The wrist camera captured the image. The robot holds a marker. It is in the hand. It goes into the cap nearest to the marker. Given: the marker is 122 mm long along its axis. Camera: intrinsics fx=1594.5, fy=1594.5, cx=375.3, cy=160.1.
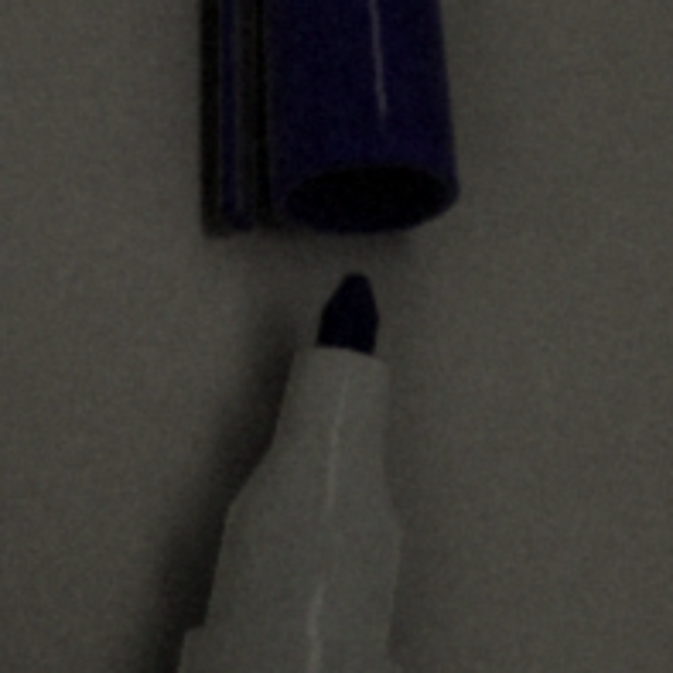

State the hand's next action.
Swing the marker's rear end 12.5° right, pivoting on its leading end. Move the marker 5.7 mm away from the camera. Then guide it straight in.
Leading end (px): (357, 273)
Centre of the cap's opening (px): (366, 200)
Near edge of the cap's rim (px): (364, 166)
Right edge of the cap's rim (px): (446, 194)
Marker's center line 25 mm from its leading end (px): (302, 601)
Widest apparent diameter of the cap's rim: 160 px
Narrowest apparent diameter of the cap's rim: 65 px
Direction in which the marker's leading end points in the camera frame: [0.15, -0.88, 0.45]
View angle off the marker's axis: 67.6°
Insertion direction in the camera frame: [-0.07, -0.90, 0.43]
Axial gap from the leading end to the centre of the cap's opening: 8.6 mm
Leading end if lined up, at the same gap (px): (373, 298)
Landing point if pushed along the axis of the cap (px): (351, 171)
